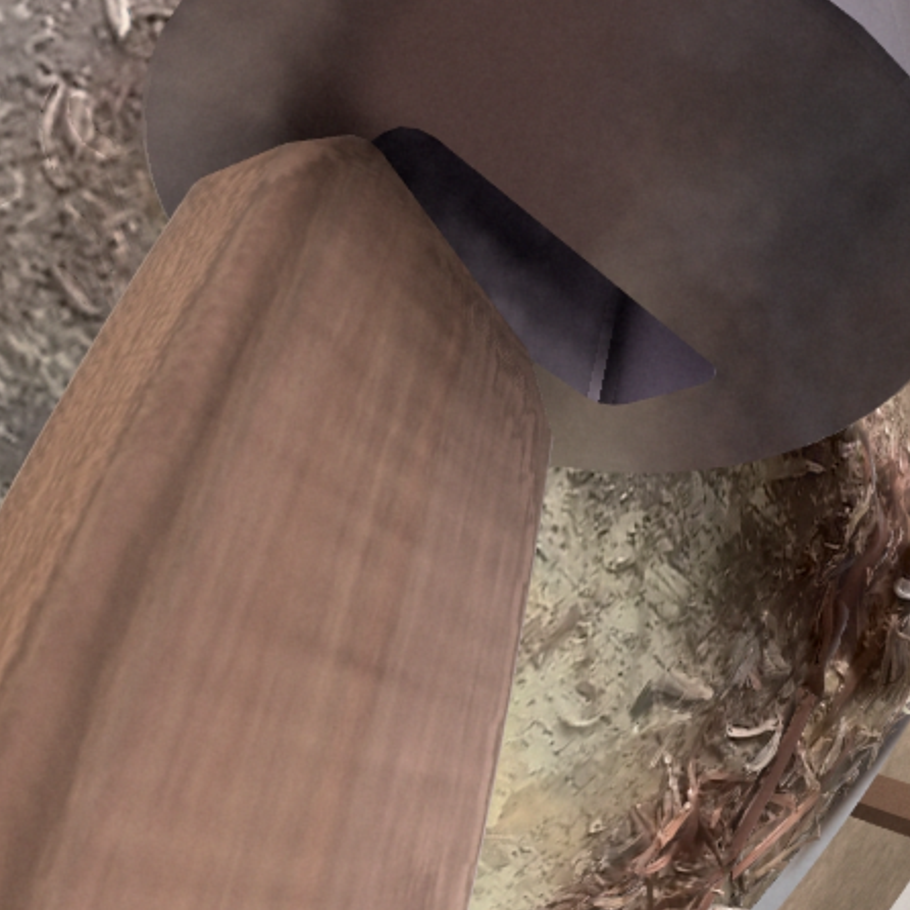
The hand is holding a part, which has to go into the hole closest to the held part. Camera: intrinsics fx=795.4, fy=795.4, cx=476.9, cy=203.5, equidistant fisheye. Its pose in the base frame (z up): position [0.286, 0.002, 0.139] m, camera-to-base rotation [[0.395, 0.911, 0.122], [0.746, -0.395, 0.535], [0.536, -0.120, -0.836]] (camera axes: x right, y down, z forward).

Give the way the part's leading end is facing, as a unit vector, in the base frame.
[-0.43, 0.78, -0.45]

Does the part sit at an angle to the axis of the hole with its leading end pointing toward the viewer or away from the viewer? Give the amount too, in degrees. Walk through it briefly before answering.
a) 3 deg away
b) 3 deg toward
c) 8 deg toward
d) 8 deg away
If it were straight, the part would be seen about 57° from end-on
It's seen about 49° from end-on
Its rear end leans 57 - 49 = 8° toward the viewer, so its leading end points away from the viewer
Answer: d

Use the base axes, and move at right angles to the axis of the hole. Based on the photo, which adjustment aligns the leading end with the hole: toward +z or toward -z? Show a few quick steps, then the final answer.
Move to the right ≈ 13.0 mm, along [0.66, 0.57, 0.48]
Move away from the viewer ≈ -1.0 mm, along [0.57, 0.03, -0.82]
z: 13.0 × 0.48 + -1.0 × -0.82 = 7.1 mm
Answer: +z

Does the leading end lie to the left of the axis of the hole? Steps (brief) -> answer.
Leading end at (405, 273), hole at (524, 291)
Gap along the axis ≈ 2.1 mm
Pushed straight in, it lands at (411, 259)
Its miss has a component of 118.3 px to the left
Scale that way ≈ 9.09 px/mm
Offset = 118.3 / 9.09 = 13.0 mm
Answer: yes

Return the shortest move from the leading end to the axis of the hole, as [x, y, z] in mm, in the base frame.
[8.0, 7.4, 7.1]

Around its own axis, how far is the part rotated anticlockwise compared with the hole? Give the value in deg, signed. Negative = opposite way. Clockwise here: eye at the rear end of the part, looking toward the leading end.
-17

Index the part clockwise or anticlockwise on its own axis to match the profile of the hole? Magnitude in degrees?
anticlockwise, 17 deg
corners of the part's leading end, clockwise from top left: (247, 164), (358, 116), (544, 366), (440, 387)
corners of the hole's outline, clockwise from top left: (301, 194), (405, 112), (726, 376), (604, 411)
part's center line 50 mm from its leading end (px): (259, 734)
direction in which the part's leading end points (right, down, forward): [0.17, -0.65, 0.74]
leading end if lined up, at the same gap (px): (520, 307)
